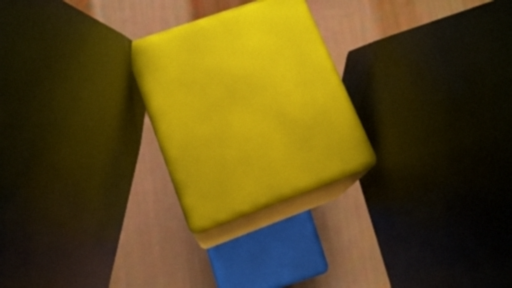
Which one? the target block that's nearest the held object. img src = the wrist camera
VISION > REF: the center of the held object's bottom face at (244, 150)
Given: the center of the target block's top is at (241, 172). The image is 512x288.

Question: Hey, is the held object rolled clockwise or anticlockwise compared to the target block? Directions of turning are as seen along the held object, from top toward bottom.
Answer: anticlockwise

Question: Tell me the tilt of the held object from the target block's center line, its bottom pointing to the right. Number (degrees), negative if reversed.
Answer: 0

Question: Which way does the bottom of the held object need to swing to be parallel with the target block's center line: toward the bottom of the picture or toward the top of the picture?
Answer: up

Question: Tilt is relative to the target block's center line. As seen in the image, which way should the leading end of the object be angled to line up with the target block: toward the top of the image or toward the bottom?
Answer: top

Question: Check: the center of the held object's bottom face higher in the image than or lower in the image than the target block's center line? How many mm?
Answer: 0.2 mm higher

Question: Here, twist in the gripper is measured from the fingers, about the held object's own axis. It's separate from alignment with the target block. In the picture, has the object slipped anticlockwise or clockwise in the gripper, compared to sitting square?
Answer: anticlockwise

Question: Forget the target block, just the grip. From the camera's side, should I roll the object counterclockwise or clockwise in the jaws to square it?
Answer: clockwise
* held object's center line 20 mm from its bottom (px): (247, 122)
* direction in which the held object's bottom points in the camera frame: [-0.04, 0.26, 0.96]

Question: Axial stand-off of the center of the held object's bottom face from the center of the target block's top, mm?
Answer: Hard to tell from nearly end-on: probably 22 to 38 mm. A look from the side would settle it.
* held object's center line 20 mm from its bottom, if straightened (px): (246, 131)
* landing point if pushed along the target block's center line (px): (242, 171)
